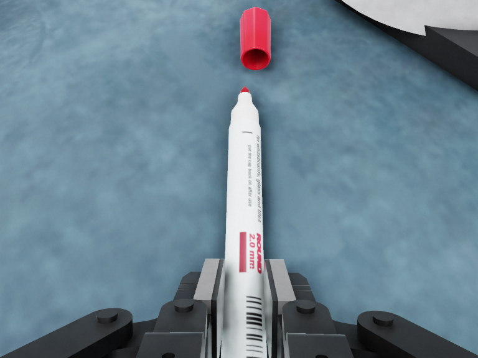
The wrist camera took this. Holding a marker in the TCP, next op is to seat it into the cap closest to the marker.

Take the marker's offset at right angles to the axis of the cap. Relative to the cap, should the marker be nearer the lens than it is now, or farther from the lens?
Nearer
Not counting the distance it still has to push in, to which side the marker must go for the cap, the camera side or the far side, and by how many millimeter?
To the camera side, 1.5 mm.
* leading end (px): [244, 87]
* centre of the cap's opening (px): [255, 59]
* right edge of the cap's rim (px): [268, 59]
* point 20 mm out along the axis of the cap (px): [255, 87]
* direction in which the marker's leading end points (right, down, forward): [0.01, -0.84, 0.55]
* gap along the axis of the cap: 18.5 mm
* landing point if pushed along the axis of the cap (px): [245, 61]
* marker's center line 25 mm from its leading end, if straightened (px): [244, 126]
